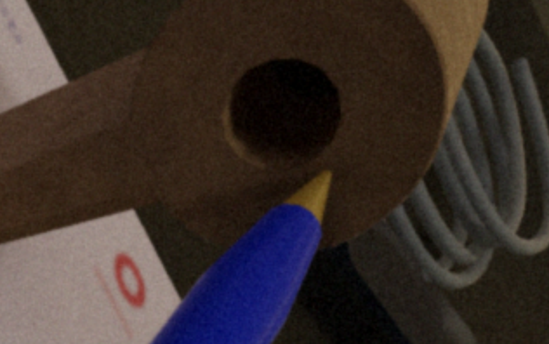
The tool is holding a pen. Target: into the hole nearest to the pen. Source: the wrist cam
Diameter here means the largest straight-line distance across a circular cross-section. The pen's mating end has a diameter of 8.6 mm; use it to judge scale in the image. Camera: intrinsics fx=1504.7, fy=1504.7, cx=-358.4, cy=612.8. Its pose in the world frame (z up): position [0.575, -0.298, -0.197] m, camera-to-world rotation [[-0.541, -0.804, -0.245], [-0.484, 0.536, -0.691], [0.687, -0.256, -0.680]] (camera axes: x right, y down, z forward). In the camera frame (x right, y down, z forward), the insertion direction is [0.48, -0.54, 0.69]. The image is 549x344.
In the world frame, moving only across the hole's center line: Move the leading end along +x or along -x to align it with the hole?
+x
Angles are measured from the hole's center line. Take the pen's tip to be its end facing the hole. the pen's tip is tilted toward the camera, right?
yes
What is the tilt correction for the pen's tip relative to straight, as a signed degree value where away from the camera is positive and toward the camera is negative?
+13°
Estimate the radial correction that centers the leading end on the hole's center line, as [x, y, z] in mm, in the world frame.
[7.3, 0.0, -1.6]
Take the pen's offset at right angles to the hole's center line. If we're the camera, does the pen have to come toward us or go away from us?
toward us
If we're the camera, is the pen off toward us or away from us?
away from us
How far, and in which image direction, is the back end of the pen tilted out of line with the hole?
4° to the left
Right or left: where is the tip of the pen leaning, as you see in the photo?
right
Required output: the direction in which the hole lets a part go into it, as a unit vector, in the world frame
[0.00, -1.00, 0.00]
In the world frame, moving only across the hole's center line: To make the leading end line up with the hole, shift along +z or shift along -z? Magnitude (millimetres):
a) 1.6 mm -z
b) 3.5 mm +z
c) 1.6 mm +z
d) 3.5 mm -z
a
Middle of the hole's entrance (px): [280, 115]
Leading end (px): [326, 174]
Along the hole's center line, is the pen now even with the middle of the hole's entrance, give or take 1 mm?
Yes
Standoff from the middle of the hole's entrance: 0.5 mm
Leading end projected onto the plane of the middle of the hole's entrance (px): [327, 173]
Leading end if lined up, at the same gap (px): [279, 117]
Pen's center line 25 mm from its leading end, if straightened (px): [278, 269]
